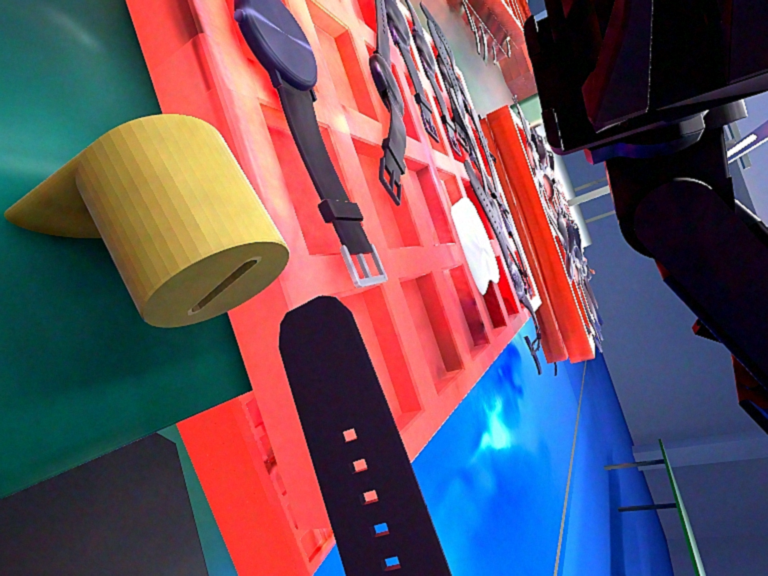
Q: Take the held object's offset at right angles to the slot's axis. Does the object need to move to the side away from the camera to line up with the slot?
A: Yes
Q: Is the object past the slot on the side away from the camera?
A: No
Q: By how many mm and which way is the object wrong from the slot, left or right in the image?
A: 14.4 mm right
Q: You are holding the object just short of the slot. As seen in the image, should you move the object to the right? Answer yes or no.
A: No
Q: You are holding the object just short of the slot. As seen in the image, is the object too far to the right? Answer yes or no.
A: Yes
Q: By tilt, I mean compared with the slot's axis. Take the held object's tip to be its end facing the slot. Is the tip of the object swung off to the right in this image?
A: Yes.
